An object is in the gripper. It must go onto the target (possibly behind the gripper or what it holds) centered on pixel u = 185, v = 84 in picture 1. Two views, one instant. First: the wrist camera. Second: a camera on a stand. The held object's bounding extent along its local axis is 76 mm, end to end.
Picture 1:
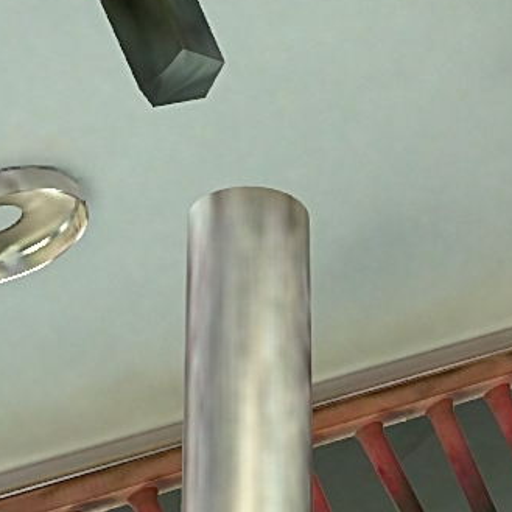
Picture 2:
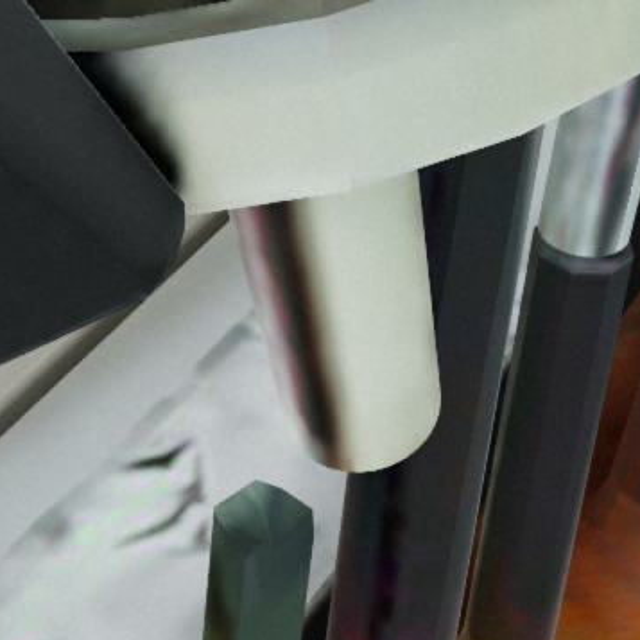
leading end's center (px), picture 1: (248,221)
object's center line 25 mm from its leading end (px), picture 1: (247,451)
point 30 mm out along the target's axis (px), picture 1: (296,359)
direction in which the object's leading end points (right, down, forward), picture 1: [0.01, -0.95, 0.30]
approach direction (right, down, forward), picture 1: [-0.35, -0.92, 0.17]
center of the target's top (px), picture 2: (264,513)
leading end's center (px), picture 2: (361,402)
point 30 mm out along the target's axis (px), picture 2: (296,208)
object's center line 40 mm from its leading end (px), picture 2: (294,40)
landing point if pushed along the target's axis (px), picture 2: (343,518)
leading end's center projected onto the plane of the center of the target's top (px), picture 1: (204,112)
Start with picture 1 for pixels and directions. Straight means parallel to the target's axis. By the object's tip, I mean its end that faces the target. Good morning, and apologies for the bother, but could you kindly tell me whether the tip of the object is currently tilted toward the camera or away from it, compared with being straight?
Away
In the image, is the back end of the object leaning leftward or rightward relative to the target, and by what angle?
Leftward, 19.3°
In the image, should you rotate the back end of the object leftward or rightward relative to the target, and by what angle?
Rightward, 19.3°
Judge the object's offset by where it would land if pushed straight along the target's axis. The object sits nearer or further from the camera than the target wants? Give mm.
Further, 6.6 mm.
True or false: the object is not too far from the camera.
False
